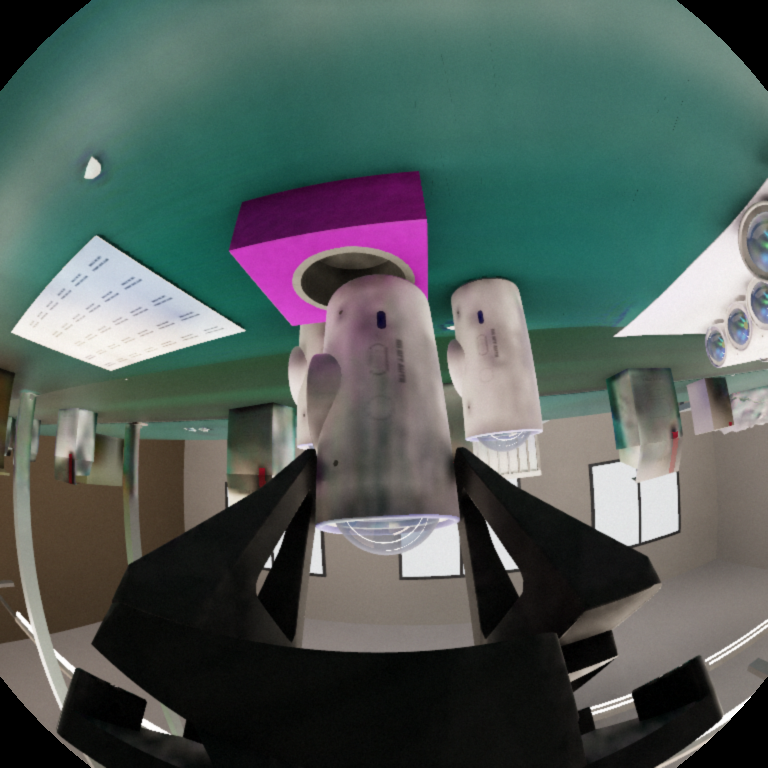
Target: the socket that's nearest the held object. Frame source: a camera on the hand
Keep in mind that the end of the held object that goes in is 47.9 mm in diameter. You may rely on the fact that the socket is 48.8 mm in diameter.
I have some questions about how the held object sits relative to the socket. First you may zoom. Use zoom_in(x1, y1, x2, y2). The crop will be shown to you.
zoom_in(190, 200, 640, 650)
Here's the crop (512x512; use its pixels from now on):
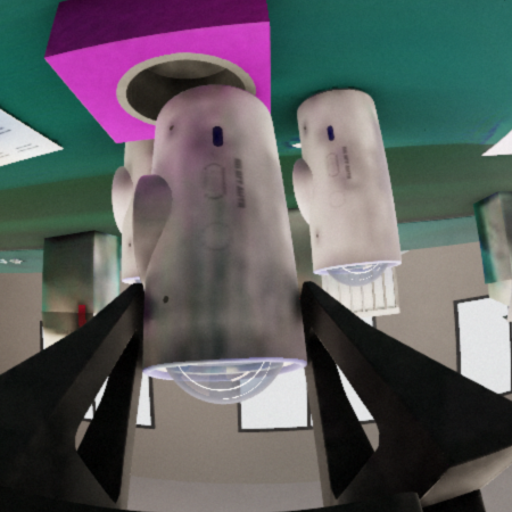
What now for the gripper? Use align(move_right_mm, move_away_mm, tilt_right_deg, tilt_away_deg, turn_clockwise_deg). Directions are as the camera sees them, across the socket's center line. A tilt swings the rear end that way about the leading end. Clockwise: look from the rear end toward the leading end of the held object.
align(-11.2, -7.3, 0, 16, 0)
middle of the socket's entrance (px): [186, 96]
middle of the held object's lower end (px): [214, 127]
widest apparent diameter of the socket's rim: 119 px
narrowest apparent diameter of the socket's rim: 65 px
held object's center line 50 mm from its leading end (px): [218, 235]
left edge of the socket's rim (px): [126, 99]
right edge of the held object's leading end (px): [271, 126]
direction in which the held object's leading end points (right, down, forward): [-0.04, -0.85, 0.52]
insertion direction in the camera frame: [-0.04, -0.96, 0.27]
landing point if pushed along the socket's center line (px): [213, 105]
